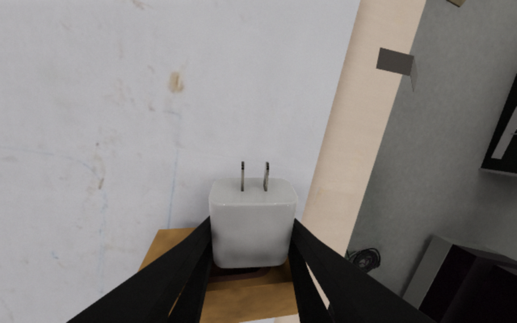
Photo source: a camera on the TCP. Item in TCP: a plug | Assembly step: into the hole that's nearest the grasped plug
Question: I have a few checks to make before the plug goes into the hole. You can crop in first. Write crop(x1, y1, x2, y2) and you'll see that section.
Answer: crop(170, 80, 400, 310)
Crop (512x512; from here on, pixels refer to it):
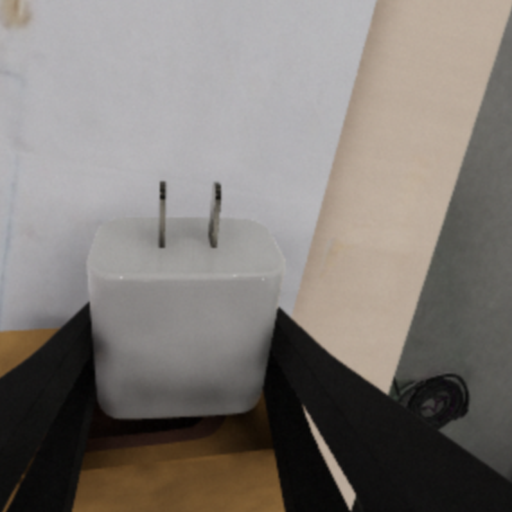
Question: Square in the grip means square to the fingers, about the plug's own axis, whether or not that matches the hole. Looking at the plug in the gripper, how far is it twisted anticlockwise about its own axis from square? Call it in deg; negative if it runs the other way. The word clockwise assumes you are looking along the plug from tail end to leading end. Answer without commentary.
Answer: 3
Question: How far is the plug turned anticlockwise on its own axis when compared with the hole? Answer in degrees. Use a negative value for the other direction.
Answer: -3
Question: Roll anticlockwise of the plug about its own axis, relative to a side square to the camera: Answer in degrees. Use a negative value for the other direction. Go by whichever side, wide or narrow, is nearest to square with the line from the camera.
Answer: 5
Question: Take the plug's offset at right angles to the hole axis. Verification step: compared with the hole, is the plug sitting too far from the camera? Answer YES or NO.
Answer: NO
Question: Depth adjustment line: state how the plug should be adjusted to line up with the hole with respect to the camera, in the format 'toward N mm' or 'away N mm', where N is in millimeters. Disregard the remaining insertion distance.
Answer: away 1.7 mm
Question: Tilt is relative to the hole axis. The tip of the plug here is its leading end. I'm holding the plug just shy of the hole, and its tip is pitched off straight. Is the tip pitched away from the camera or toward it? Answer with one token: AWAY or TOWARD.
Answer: TOWARD
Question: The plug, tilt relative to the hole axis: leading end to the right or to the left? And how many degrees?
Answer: 0°
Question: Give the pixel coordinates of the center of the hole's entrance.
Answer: (127, 381)
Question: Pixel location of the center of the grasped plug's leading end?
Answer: (179, 375)
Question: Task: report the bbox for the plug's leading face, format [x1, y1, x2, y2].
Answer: [100, 339, 259, 422]
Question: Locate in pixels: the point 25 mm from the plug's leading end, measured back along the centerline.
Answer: (183, 313)
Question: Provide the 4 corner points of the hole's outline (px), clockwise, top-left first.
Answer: (55, 344), (200, 335), (213, 426), (29, 445)
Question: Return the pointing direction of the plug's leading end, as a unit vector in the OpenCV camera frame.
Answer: [-0.06, 0.92, 0.38]
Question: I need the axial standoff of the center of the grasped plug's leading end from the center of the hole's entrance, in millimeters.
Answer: 4.2
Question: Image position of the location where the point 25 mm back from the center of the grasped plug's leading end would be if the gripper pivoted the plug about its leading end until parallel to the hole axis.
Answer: (183, 320)
